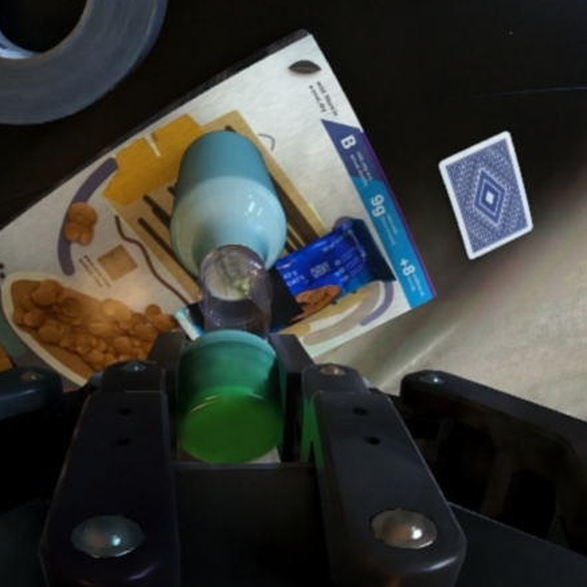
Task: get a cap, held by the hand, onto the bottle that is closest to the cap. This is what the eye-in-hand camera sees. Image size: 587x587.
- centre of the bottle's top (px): [237, 324]
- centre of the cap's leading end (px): [227, 370]
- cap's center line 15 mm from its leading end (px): [229, 415]
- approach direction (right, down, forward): [0.00, -0.56, 0.83]
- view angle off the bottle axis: 34°
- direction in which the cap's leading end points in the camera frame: [0.00, -0.60, 0.80]
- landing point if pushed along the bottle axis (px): [225, 313]
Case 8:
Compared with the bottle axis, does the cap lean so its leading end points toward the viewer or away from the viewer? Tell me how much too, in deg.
3° toward
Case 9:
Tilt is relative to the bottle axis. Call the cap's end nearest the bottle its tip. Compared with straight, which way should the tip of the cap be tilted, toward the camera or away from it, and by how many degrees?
Away from the camera, 3°
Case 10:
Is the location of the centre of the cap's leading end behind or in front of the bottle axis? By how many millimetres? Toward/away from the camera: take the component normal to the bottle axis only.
4 mm in front
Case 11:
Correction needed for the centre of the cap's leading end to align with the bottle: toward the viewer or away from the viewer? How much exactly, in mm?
4 mm away
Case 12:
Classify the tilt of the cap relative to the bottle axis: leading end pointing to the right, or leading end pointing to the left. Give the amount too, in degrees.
1° right
